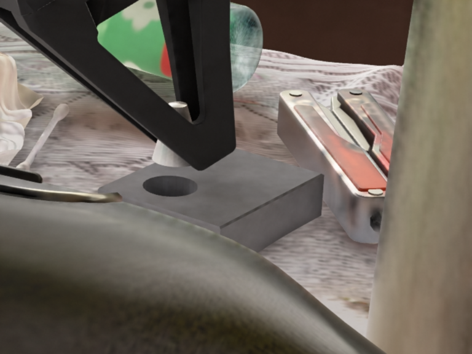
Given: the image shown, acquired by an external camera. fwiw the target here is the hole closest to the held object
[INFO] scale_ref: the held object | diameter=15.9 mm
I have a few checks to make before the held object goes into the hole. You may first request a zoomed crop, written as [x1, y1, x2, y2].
[90, 70, 260, 240]
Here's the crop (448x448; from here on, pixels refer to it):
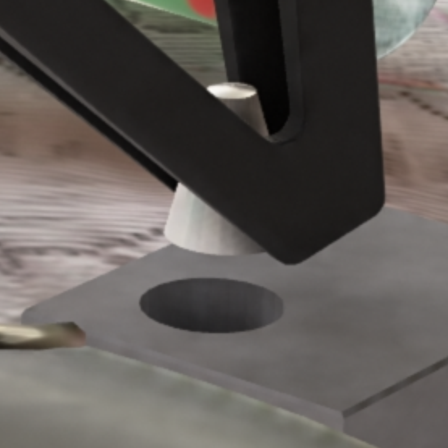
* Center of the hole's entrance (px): x=212, y=305
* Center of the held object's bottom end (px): x=230, y=233
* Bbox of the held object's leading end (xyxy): [163, 209, 296, 258]
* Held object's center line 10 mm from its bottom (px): x=230, y=156
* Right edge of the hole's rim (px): x=285, y=307
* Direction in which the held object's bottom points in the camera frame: [-0.02, 0.93, 0.38]
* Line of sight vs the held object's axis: 68 deg
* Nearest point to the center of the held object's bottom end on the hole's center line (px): x=214, y=240
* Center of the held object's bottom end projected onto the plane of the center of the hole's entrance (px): x=227, y=297
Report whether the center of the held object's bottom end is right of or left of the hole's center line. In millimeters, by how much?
2 mm right
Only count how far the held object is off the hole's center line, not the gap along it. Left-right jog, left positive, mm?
2 mm
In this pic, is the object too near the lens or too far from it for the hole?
Too far
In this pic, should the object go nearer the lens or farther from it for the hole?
Nearer
